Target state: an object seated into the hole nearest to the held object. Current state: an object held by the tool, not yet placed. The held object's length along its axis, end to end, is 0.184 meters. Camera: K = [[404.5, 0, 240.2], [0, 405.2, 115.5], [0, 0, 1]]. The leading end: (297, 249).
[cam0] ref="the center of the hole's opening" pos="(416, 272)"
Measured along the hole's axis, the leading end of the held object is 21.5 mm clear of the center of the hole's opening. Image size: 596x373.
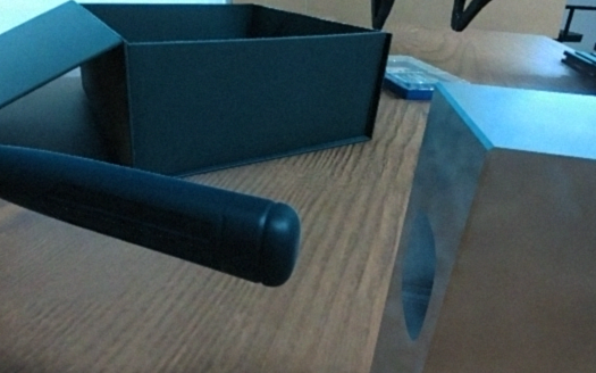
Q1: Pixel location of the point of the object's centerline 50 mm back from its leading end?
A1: (86, 193)
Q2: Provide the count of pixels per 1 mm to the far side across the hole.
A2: 1.5
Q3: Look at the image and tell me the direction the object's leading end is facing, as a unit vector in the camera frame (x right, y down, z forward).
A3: [0.93, 0.15, -0.32]
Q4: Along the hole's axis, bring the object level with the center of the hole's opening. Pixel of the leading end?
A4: (415, 271)
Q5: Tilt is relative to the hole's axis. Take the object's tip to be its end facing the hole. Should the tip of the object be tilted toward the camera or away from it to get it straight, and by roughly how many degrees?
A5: Away from the camera, 7°
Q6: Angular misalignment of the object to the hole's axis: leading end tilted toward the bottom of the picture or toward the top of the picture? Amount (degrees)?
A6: down, 4 degrees
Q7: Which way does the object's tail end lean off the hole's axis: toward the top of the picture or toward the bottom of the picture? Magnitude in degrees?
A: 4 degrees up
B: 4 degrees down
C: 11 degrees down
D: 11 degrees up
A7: A
